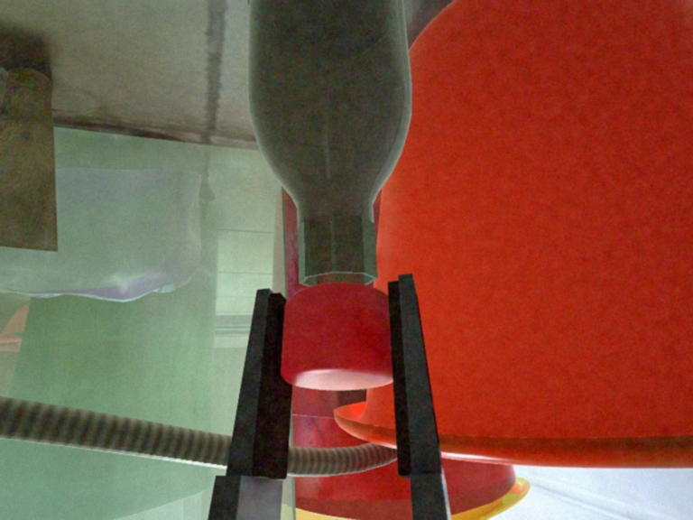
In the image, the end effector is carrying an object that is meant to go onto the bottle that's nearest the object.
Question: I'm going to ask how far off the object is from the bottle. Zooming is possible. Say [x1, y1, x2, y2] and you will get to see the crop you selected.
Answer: [210, 210, 440, 440]
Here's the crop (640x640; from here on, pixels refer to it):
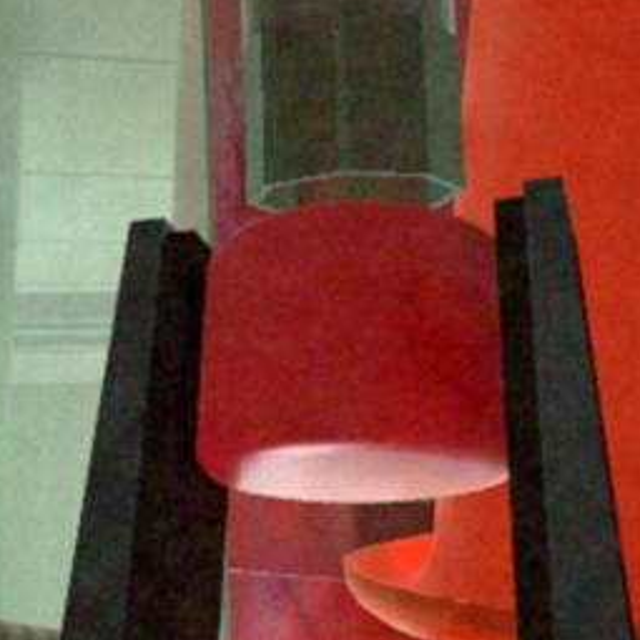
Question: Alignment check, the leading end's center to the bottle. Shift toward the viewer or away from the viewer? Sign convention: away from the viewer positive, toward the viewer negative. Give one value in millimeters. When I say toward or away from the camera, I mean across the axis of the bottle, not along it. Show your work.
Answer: Leading end at (361, 254), bottle at (356, 197)
Gap along the axis ≈ 9.4 mm
Pushed straight on, it lands at (357, 166)
Its miss has a component of 30.8 px toward the viewer
Scale that way ≈ 2.07 px/mm
Offset = 30.8 / 2.07 = 14.9 mm
So: 14.9
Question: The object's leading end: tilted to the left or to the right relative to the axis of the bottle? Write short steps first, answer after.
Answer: Leading end at (361, 254)
20 mm back along its center line: (361, 449)
If it were straight, that would be at (369, 453)
The difference has a component of 7.8 px to the left
At about 10.22 px/mm, that's 7.8 / 10.22 = 0.8 mm
Its tail end leans asin(0.8 / 20) = 2° that way, so its leading end points to the right
So: Right
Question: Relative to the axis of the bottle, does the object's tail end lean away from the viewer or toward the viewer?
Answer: Toward
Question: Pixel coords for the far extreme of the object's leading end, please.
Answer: (362, 302)
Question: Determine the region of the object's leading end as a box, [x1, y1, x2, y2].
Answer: [214, 194, 507, 301]
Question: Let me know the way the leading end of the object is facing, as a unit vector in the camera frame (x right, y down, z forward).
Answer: [-0.01, -0.89, 0.45]
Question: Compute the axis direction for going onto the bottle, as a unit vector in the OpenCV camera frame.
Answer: [-0.05, -0.96, 0.27]
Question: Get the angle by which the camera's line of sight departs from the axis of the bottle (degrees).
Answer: 77°
